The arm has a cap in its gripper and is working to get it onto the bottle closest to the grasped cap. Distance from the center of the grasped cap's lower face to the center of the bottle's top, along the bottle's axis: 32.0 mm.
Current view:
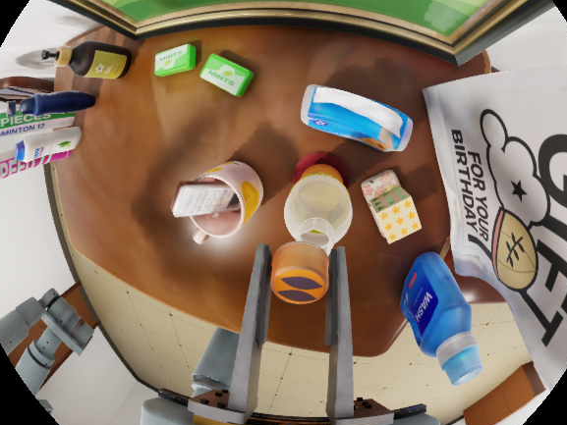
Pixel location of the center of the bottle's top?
(314, 245)
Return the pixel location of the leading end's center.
(300, 263)
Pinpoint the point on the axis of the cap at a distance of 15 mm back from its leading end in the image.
(299, 280)
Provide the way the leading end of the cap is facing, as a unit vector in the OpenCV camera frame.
[0.07, -0.41, 0.91]
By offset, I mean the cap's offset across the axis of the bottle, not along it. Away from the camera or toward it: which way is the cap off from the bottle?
toward
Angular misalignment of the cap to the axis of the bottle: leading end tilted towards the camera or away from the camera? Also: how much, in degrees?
Towards, 6°
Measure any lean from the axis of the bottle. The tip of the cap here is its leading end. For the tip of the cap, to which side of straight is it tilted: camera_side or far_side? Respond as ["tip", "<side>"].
["tip", "camera_side"]
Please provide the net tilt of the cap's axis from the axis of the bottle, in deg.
8°
